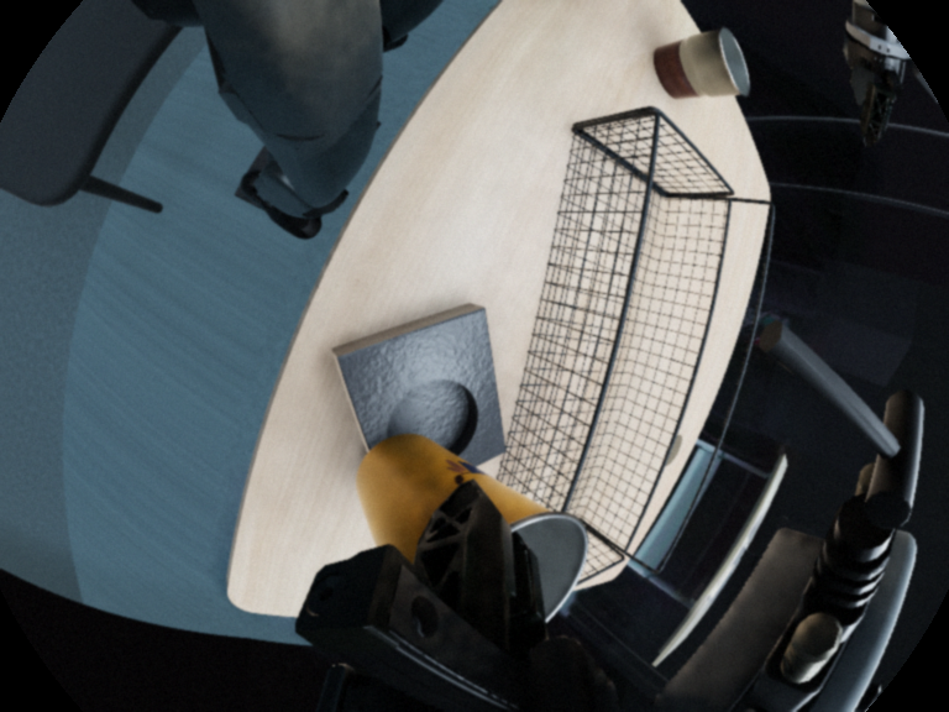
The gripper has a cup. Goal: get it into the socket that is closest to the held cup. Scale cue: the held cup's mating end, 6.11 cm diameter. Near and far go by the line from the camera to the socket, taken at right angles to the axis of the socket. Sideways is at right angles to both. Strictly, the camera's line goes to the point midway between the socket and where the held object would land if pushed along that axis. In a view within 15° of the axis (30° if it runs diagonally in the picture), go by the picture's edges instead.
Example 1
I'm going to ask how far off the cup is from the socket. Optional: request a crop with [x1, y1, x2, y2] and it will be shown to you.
[280, 300, 540, 560]
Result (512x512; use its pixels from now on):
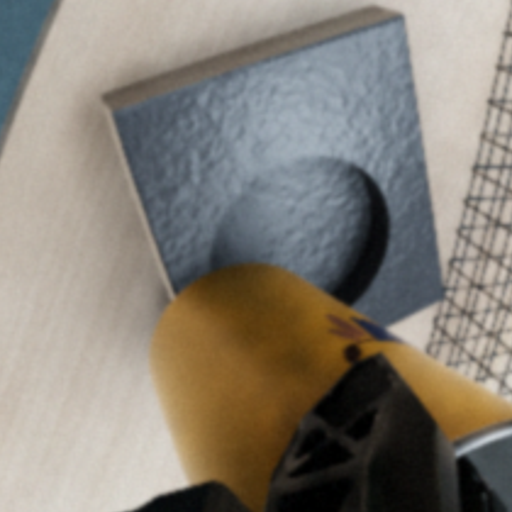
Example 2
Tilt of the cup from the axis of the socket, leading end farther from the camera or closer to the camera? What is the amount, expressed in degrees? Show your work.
If it were straight, the cup would be seen about 40° from end-on
It's seen about 36° from end-on
Its back end leans 40 - 36 = 4° closer to the camera, so its leading end points farther from the camera
=> farther, 4 degrees
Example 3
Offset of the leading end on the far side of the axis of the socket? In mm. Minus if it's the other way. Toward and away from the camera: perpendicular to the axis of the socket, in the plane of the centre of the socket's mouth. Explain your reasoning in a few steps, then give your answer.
Leading end at (237, 346), socket at (304, 249)
Gap along the axis ≈ 3.8 mm
Pushed straight in, it lands at (233, 340)
Its miss has a component of 26.8 px farther from the camera
Scale that way ≈ 2.54 px/mm
Offset = 26.8 / 2.54 = 10.6 mm
=> 10.6
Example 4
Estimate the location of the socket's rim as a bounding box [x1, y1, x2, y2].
[209, 156, 389, 334]
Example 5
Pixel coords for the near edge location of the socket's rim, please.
(254, 178)
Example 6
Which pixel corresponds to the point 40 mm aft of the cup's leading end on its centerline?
(293, 415)
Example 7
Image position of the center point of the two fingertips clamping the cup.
(388, 388)
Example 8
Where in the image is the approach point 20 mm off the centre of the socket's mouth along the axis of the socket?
(333, 279)
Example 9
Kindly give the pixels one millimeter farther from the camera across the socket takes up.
2.6
